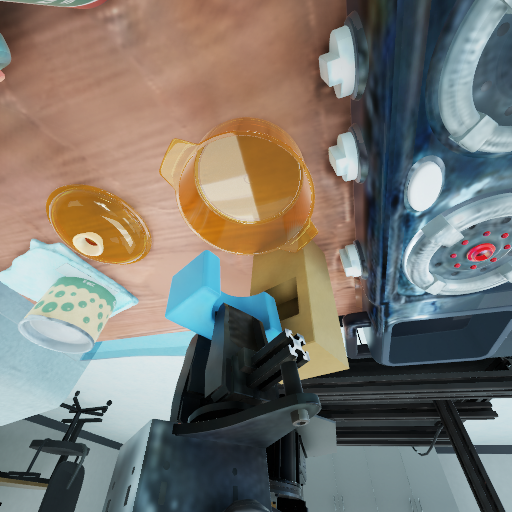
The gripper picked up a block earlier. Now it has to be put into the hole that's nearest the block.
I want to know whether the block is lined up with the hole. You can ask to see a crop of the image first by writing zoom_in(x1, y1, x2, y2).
zoom_in(170, 240, 340, 410)
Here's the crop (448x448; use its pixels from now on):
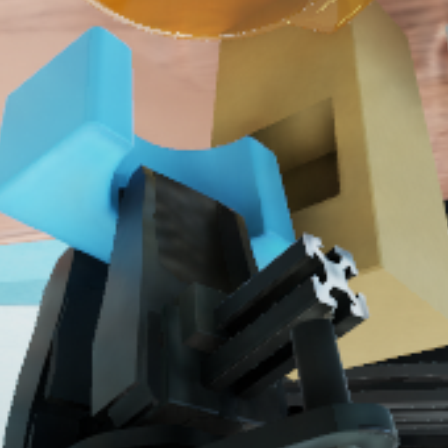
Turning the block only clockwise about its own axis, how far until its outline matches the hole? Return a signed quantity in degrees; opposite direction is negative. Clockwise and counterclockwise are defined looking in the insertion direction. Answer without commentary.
10.4
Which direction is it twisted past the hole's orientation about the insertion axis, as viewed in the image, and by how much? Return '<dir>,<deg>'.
counterclockwise,10.4
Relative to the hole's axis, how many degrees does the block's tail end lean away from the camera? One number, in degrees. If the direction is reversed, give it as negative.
-2.6
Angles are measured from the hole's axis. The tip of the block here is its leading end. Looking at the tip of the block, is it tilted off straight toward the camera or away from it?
Away
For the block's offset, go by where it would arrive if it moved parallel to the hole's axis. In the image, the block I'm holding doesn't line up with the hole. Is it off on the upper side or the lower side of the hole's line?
lower
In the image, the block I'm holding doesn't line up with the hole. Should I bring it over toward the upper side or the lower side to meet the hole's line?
upper
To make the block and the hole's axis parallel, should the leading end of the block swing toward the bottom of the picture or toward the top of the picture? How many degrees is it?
Down, 2.5 deg
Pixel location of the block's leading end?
(241, 229)
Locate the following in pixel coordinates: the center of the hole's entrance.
(283, 164)
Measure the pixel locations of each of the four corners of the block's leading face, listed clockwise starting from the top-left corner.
(192, 210), (278, 155), (302, 254), (202, 309)
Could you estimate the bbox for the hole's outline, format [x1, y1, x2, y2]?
[232, 95, 340, 235]
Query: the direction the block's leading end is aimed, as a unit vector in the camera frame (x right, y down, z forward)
[0.64, 0.54, 0.55]
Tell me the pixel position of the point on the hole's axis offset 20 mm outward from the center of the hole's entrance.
(236, 125)
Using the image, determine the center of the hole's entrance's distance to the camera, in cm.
17.7 cm
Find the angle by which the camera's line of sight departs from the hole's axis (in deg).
48.9 deg
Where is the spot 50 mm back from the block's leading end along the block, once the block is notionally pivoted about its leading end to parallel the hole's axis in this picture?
(97, 129)
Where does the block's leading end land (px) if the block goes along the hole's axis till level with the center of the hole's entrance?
(247, 233)
